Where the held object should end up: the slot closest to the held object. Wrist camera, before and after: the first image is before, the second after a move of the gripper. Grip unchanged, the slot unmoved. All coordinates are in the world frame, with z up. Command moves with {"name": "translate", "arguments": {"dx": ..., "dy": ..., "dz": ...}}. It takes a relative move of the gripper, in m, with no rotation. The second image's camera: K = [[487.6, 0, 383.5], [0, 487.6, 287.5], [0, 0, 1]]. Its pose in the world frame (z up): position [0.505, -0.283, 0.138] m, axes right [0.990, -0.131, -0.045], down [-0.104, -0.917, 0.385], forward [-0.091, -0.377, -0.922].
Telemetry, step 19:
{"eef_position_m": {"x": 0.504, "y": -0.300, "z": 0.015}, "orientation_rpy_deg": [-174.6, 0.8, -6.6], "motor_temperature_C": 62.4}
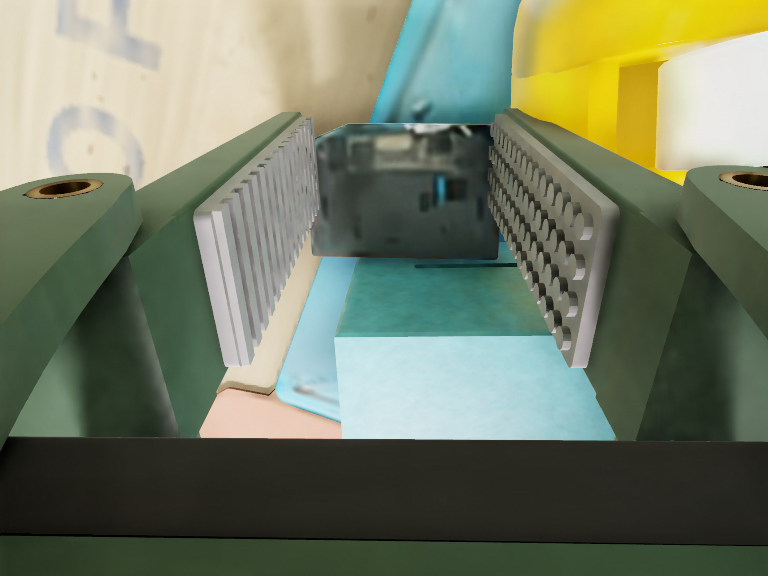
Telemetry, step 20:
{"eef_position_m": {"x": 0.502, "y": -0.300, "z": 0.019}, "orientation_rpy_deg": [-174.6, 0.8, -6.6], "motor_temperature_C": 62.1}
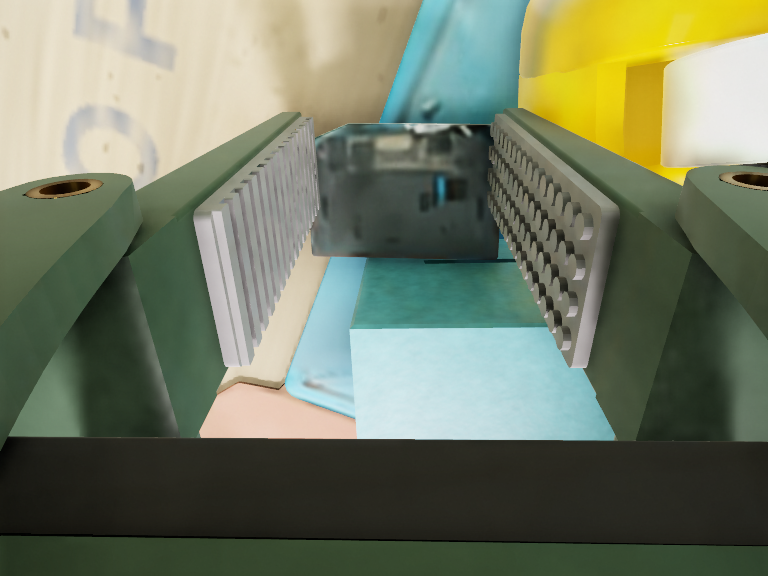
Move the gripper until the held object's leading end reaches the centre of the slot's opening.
{"name": "translate", "arguments": {"dx": 0.030, "dy": -0.003, "dz": 0.002}}
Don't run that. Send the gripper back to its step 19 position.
{"name": "translate", "arguments": {"dx": 0.002, "dy": 0.000, "dz": -0.004}}
